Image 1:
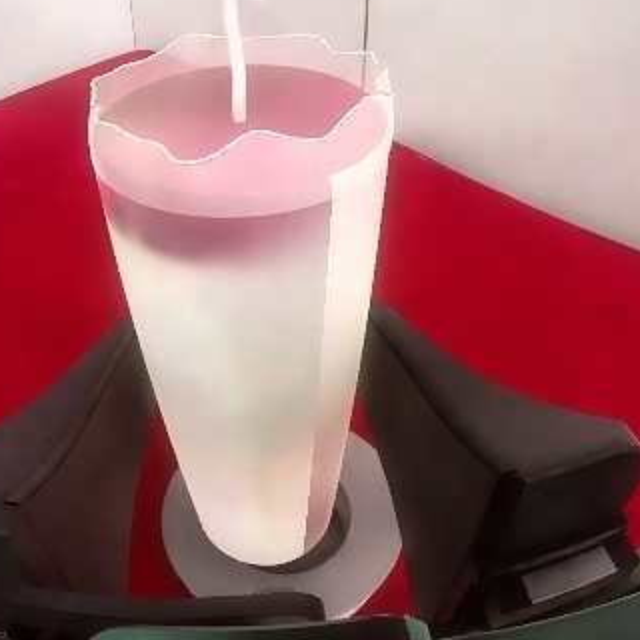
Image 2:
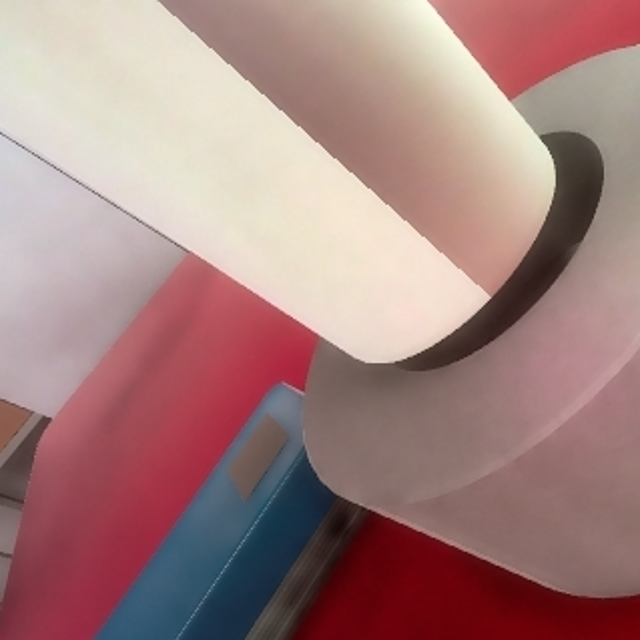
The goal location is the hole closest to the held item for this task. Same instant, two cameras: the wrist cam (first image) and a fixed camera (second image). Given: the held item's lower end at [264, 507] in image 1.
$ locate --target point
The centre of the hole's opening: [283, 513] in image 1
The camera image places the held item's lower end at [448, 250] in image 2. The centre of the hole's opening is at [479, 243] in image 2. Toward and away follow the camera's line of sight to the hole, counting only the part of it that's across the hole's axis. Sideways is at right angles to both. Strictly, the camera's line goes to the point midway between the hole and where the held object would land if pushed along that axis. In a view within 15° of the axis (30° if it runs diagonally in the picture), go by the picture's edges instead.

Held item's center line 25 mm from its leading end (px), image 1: [263, 480]
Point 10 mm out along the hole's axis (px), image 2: [436, 203]
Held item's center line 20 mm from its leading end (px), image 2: [355, 167]
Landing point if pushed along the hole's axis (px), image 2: [451, 253]
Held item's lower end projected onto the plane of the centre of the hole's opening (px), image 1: [264, 507]
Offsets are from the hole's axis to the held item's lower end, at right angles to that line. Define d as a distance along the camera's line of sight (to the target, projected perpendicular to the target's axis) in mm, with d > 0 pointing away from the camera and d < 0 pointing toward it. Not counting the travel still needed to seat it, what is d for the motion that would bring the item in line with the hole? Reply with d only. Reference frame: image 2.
-6
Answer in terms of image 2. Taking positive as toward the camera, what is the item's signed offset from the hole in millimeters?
-6 mm
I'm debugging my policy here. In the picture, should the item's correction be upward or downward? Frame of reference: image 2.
Upward
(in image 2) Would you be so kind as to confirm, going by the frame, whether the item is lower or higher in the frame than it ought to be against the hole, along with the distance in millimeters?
Lower, 4 mm
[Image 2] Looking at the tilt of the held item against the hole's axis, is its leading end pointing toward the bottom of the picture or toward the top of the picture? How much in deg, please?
1° down
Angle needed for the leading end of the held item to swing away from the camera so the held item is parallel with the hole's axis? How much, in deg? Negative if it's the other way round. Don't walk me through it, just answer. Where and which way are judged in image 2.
+1
